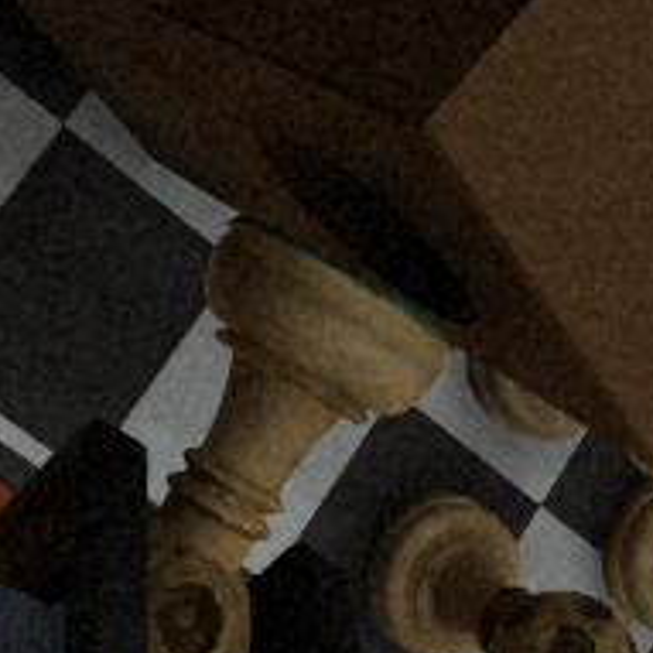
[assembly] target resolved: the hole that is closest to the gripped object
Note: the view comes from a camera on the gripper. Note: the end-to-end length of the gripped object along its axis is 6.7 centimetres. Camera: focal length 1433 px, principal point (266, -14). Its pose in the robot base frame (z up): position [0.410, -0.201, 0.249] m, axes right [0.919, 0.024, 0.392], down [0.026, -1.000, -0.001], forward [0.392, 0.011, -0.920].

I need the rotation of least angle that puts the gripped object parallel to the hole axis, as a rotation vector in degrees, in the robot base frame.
[1, -1, -12]

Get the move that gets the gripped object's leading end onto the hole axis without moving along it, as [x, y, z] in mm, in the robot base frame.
[-0.2, 0.2, -4.1]

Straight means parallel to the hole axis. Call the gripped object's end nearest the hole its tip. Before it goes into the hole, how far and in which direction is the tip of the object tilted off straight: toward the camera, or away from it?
4° toward the camera

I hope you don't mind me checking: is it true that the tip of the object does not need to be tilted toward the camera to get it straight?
Yes

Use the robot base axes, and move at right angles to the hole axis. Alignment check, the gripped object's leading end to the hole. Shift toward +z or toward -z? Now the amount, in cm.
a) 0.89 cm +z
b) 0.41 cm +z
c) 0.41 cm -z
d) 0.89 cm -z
c

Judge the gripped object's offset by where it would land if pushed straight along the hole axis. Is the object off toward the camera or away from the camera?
toward the camera

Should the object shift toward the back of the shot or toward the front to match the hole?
Toward the back
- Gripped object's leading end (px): (342, 277)
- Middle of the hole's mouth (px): (362, 226)
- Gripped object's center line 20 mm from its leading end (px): (253, 439)
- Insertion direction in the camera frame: [0.66, -0.69, 0.28]
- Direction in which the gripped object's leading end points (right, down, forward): [0.50, -0.83, 0.25]
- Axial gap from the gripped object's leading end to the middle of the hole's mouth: 0.66 cm
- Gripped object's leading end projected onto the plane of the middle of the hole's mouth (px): (380, 233)
